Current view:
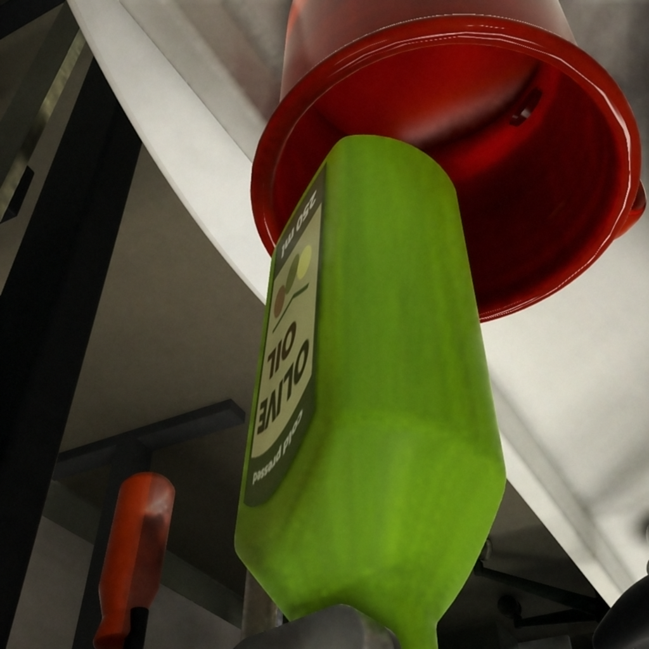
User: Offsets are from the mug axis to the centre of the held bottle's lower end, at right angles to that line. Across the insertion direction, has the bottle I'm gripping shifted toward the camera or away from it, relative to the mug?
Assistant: It has shifted toward the camera.
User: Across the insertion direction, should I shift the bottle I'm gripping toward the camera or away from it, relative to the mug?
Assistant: I should shift it away from the camera.
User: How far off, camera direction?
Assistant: 8.9 mm too close to the camera.
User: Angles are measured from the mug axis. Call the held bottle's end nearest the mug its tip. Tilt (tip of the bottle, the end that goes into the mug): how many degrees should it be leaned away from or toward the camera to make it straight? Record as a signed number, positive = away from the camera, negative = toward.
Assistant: -7.6°
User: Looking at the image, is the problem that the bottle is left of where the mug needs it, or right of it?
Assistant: It's left of it.
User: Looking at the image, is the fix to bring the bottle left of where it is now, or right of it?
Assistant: The fix is to bring it right.
